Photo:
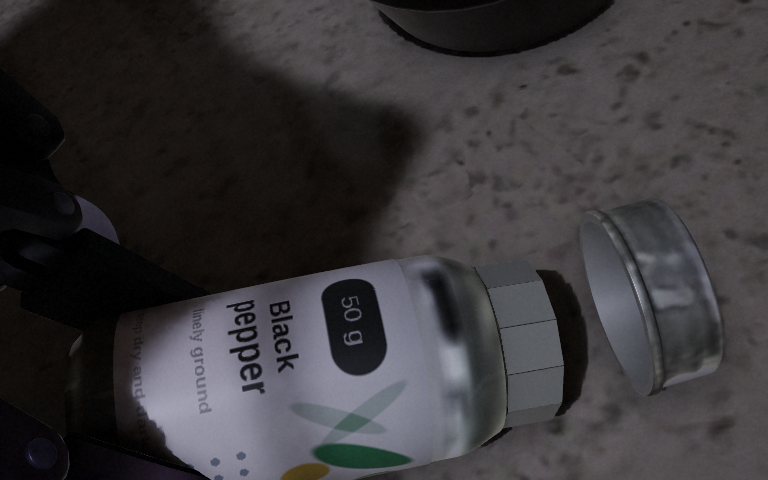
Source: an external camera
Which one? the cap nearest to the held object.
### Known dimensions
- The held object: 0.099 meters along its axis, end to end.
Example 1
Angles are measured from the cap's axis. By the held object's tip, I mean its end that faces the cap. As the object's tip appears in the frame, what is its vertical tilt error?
Tip tilted down

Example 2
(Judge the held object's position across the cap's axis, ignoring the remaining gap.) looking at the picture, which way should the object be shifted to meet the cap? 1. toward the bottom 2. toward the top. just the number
2

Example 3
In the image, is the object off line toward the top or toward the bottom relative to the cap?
Toward the bottom

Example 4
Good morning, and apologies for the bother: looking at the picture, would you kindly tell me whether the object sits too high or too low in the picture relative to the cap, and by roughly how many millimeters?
Too low, by 2.3 mm

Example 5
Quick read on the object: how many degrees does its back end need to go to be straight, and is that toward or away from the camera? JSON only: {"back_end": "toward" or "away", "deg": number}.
{"back_end": "away", "deg": 10}

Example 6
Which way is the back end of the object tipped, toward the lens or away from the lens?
Toward the lens

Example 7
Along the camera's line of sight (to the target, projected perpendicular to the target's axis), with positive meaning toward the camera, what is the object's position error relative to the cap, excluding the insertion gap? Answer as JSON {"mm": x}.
{"mm": -4.5}

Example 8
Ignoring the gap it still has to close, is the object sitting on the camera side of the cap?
No

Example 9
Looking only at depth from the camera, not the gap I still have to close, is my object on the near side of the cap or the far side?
It's on the far side.
